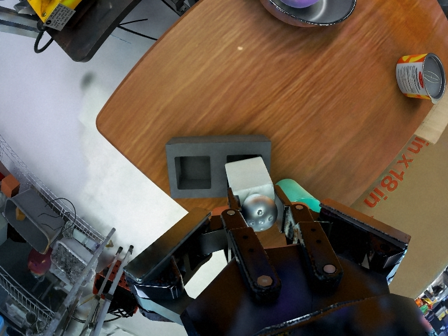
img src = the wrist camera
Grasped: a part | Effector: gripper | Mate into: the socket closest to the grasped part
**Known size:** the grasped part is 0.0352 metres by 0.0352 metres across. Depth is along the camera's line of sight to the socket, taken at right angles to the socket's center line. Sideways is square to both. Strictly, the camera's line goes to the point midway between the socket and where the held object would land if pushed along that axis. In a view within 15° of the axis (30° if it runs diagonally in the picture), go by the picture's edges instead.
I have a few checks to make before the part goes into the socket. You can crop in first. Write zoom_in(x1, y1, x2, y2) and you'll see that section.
zoom_in(190, 120, 310, 240)
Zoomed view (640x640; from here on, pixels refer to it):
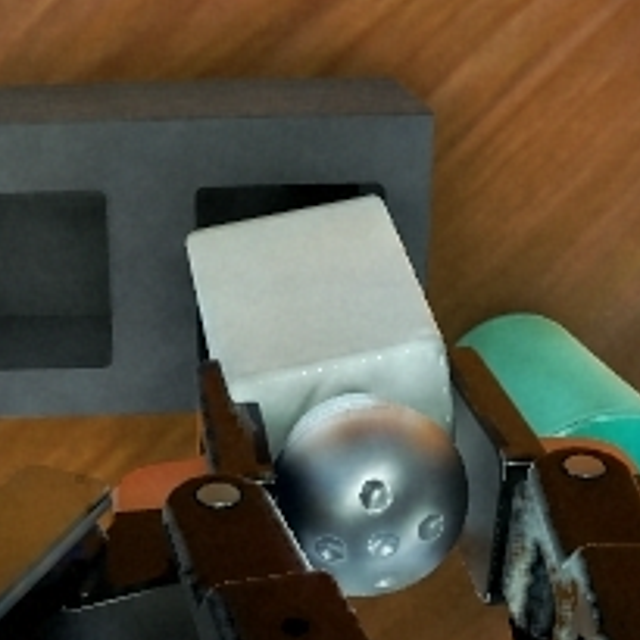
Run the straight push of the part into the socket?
Not yet. Twist the part 10° clockwise, as seen from its rear end. Then slide it straight in.
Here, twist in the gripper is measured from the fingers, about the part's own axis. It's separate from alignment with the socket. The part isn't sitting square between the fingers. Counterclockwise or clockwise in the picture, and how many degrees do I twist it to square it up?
Clockwise, 10°
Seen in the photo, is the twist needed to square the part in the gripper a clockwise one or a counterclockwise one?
It's a clockwise twist.
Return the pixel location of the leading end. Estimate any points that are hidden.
(299, 303)
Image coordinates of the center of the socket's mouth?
(290, 275)
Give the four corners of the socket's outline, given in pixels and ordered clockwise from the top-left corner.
(194, 186), (386, 182), (379, 358), (197, 365)
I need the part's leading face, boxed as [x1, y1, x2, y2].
[183, 191, 406, 409]
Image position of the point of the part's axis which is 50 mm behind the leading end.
(344, 433)
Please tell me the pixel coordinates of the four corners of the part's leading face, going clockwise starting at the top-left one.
(183, 231), (381, 191), (406, 371), (221, 409)
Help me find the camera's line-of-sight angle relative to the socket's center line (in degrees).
21°
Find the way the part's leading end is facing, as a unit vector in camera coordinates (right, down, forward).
[-0.03, -0.32, 0.95]
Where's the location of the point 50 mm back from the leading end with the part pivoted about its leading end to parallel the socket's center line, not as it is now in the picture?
(343, 431)
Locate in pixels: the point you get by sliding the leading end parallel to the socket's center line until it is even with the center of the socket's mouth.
(289, 274)
